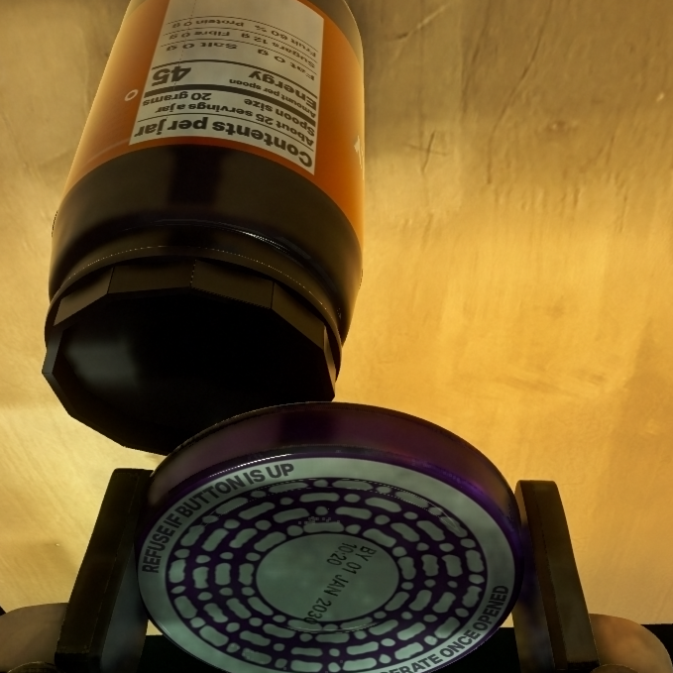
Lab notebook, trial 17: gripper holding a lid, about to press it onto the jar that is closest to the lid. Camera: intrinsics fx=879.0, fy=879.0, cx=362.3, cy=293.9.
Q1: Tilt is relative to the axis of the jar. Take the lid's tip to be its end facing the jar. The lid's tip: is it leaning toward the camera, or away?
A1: away

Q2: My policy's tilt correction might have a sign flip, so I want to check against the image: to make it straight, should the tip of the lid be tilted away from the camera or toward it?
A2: The tip should be tilted toward the camera.

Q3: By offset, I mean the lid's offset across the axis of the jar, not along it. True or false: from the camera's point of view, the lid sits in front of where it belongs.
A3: True

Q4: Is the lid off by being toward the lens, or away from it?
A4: Toward the lens, 8.0 mm.

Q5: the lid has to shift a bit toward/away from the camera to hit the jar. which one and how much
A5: away, 8.0 mm

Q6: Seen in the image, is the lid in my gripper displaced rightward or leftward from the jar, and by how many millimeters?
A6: Rightward, 28.7 mm

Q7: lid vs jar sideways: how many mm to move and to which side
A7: 28.7 mm, left
